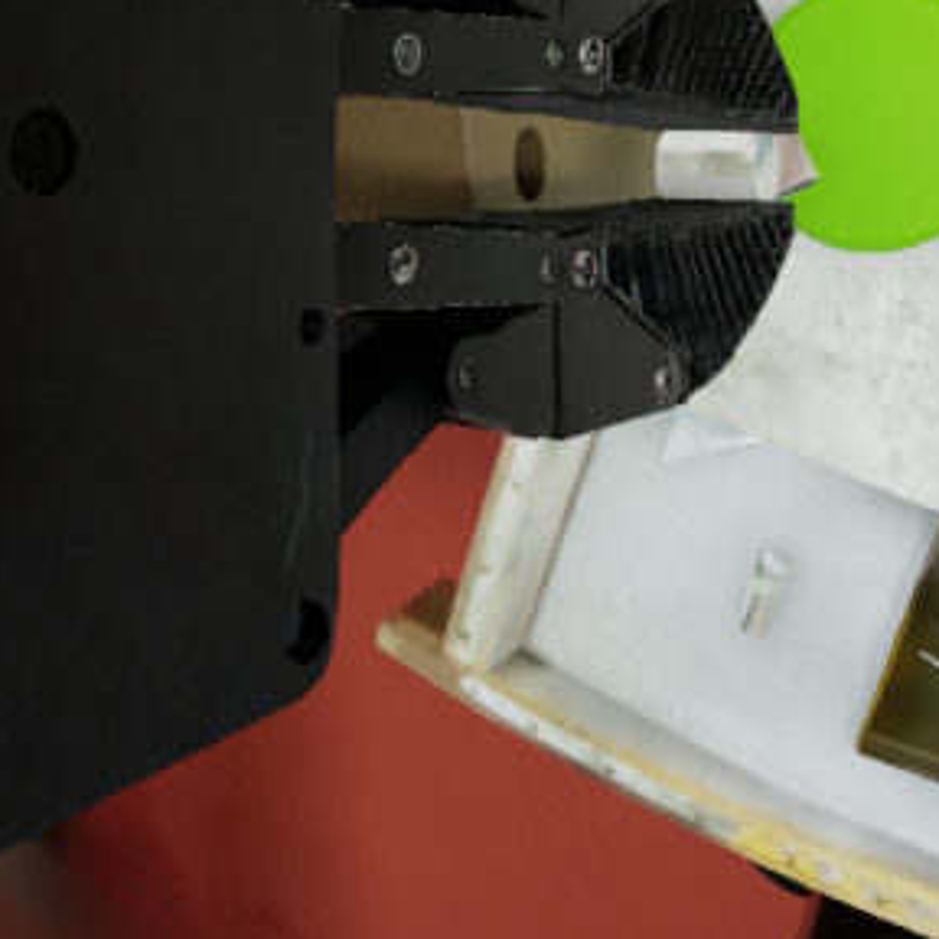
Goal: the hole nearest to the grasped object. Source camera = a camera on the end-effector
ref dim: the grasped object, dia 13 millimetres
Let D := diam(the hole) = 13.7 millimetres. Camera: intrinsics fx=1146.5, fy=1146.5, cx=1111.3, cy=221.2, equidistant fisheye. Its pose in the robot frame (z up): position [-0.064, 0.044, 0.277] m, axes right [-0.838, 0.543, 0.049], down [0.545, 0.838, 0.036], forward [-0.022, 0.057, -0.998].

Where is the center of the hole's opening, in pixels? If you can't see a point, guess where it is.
(530, 164)
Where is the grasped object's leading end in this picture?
(669, 165)
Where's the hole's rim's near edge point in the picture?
(513, 165)
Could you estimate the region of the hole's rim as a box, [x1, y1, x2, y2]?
[513, 126, 545, 203]
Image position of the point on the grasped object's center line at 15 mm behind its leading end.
(746, 166)
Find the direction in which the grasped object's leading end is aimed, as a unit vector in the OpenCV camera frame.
[-1.00, -0.03, 0.07]
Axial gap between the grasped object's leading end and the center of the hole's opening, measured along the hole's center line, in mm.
26.4 mm
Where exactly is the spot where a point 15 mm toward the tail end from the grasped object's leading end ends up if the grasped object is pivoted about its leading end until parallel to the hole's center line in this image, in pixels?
(750, 163)
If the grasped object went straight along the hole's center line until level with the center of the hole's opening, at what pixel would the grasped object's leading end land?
(535, 168)
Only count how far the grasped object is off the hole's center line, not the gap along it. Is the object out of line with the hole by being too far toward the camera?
No
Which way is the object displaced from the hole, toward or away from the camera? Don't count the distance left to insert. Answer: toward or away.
away
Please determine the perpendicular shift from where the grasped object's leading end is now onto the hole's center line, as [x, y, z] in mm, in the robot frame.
[-0.3, -0.5, 2.5]
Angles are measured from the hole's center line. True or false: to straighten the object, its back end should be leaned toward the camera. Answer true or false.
false
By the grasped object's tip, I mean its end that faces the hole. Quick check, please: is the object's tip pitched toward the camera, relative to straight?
No
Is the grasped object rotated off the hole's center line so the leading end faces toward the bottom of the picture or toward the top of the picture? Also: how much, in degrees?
up, 2 degrees
